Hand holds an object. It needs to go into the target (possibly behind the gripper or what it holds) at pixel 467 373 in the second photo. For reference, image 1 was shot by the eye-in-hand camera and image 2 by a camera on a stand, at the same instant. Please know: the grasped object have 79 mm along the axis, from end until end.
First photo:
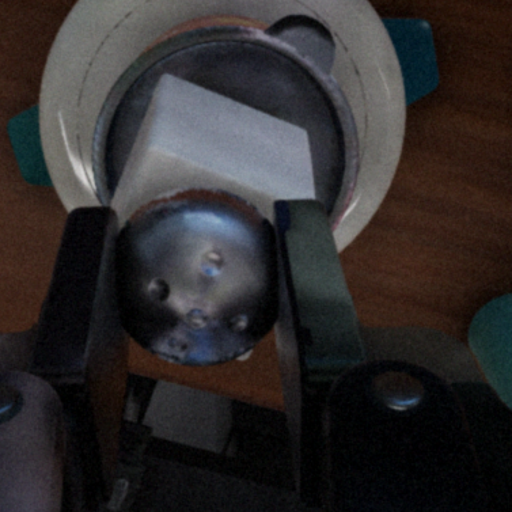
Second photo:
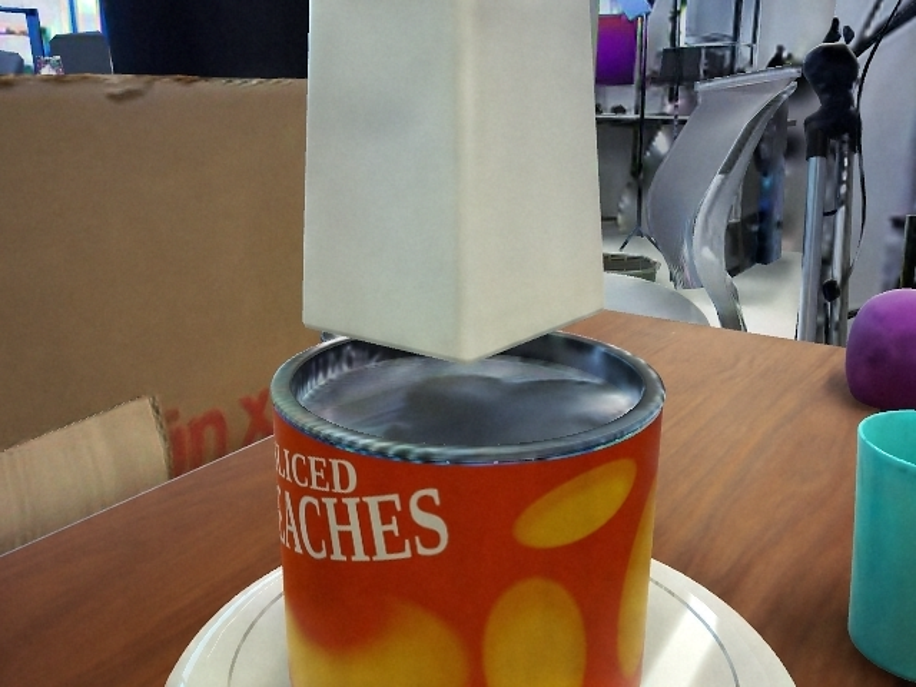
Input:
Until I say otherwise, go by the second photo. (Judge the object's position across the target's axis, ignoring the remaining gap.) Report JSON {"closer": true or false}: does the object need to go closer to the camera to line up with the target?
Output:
{"closer": false}
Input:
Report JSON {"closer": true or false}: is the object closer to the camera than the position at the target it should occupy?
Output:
{"closer": true}
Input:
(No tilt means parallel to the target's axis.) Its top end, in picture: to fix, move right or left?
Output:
right
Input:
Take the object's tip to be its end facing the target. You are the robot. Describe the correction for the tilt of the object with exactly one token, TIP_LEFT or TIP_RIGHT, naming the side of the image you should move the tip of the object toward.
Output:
TIP_LEFT
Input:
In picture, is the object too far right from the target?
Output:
No
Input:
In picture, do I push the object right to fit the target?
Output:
Yes
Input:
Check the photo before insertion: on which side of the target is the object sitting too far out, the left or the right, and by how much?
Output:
The left, 1.9 mm
